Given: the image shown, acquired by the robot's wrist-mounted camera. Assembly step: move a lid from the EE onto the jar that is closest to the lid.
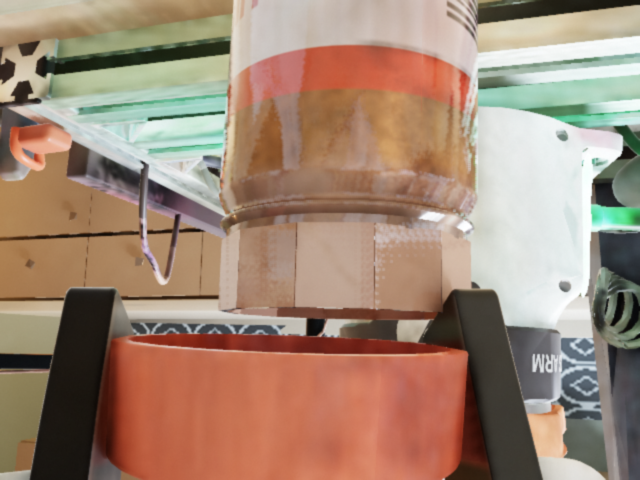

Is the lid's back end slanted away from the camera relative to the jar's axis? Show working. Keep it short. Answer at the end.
If it were straight, the lid would be seen about 90° from end-on
It's seen about 93° from end-on
Its back end leans 93 - 90 = 3° away from the camera, so its leading end points toward the camera
Final answer: yes
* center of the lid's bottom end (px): (291, 341)
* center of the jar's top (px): (344, 314)
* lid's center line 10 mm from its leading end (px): (288, 403)
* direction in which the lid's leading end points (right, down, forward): [0.04, -0.99, 0.11]
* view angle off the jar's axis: 87 degrees
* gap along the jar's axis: 5.6 mm
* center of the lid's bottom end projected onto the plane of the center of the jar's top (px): (292, 307)
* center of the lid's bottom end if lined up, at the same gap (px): (343, 342)
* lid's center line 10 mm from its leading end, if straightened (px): (289, 403)
